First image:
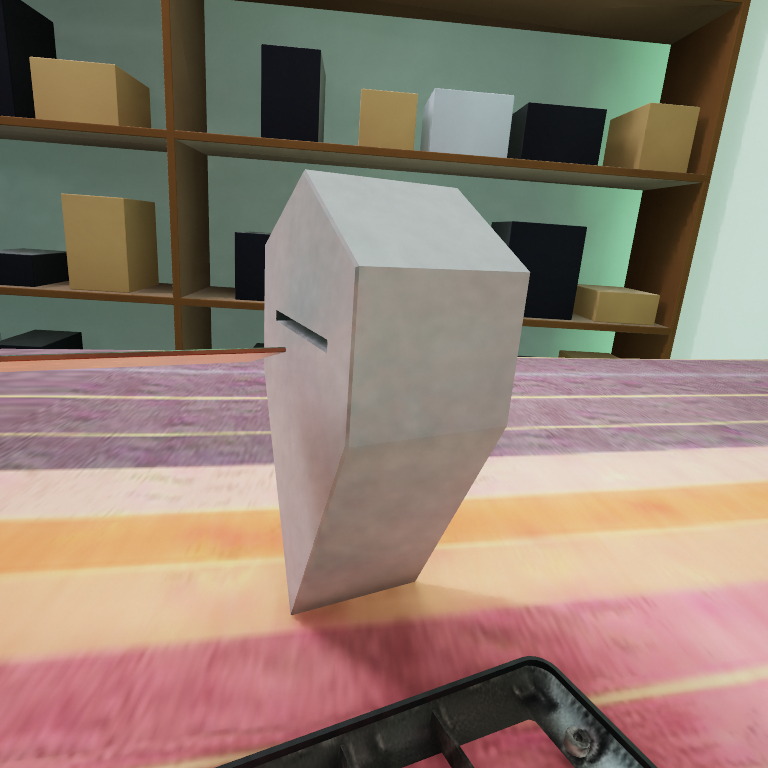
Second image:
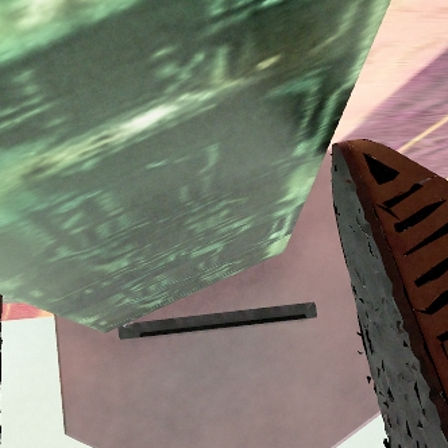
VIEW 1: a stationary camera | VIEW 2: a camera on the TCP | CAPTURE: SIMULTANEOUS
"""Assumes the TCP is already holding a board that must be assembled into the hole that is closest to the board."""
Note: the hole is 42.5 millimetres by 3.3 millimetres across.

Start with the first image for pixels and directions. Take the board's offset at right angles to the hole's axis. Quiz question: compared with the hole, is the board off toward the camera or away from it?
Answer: Toward it
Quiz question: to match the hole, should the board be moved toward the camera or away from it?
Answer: Away from it
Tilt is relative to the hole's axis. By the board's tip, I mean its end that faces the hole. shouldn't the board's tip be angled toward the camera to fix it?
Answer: no
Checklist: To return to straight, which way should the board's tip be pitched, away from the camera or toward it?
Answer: The tip should be pitched 1.5° away from the camera.
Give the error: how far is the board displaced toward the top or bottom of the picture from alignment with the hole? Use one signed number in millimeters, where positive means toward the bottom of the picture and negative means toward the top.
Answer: +7 mm
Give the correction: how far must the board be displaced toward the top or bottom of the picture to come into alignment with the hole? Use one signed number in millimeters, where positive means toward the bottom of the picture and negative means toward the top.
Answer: -7 mm
